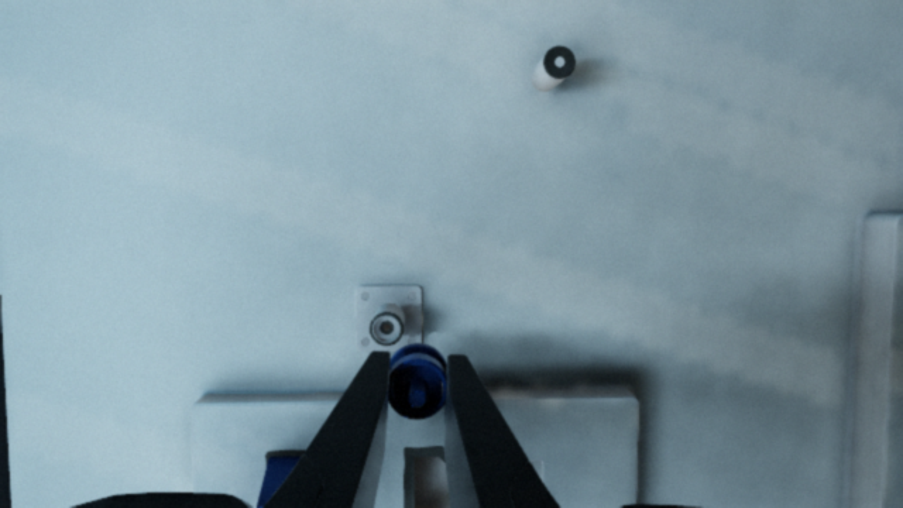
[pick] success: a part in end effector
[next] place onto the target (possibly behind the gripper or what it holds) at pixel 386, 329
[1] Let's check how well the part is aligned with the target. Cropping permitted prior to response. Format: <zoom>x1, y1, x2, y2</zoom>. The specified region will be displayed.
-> <zoom>290, 290, 490, 490</zoom>
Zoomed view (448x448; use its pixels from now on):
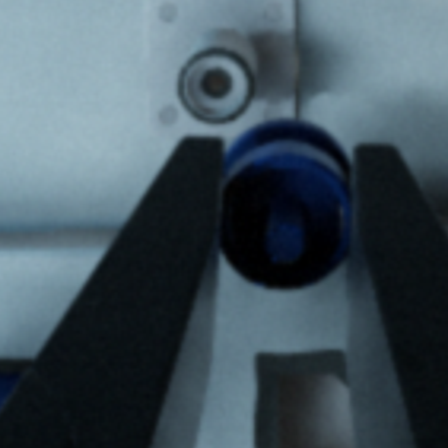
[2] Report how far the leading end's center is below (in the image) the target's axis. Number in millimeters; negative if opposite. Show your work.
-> Leading end at (284, 184), target at (215, 87)
Gap along the axis ≈ 4.8 mm
Pushed straight on, it lands at (284, 172)
Its miss has a component of 86.6 px toward the bottom of the picture
Scale that way ≈ 9.07 px/mm
Offset = 86.6 / 9.07 = 9.5 mm
Final answer: 9.5
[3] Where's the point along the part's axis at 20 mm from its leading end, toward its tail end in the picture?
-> (285, 239)
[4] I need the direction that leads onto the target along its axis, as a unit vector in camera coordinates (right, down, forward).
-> [-0.05, -0.08, 1.00]
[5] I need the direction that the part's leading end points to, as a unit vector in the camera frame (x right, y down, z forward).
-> [-0.06, -0.07, 1.00]
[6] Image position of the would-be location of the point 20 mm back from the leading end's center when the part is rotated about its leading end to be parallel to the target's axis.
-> (285, 239)
